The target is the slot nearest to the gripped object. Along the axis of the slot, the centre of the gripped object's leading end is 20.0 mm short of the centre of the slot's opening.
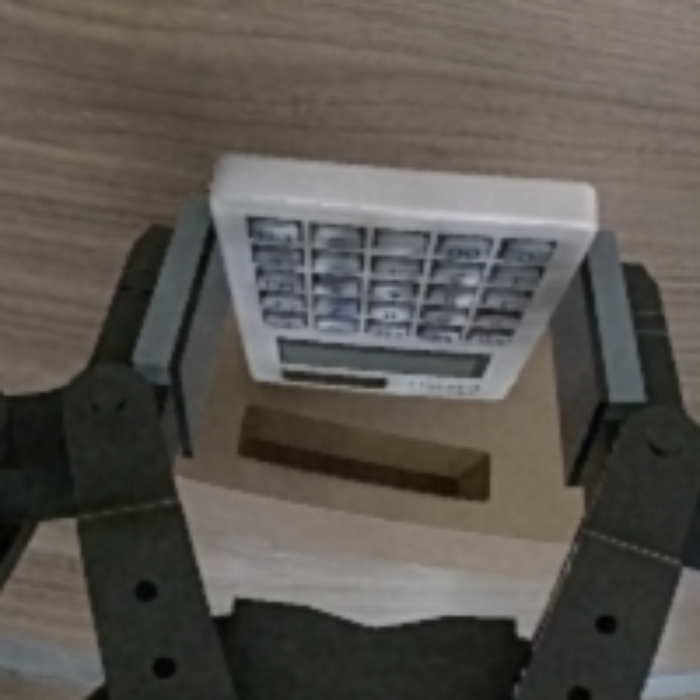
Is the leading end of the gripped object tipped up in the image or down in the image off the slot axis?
up
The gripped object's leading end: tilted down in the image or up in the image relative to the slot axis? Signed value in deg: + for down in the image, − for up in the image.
-7.3
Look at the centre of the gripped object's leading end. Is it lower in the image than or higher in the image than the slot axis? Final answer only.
higher
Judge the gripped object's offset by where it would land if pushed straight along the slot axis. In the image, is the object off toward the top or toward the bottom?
Top
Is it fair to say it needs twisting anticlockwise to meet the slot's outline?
No
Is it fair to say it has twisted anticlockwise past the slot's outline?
Yes
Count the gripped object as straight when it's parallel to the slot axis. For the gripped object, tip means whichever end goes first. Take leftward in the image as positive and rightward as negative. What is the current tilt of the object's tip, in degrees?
-15.6°
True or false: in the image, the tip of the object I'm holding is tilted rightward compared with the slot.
True
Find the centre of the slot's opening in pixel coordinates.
(369, 456)
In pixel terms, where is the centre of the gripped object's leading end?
(378, 376)
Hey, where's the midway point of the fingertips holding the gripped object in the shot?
(395, 267)
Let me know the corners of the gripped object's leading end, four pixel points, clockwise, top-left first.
(257, 348), (502, 368), (502, 401), (252, 381)
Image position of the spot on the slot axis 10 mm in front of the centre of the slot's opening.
(383, 442)
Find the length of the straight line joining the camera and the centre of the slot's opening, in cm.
22.5 cm
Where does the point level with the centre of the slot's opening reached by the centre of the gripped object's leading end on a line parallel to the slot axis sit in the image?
(352, 409)
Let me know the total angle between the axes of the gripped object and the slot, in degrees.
17.3°
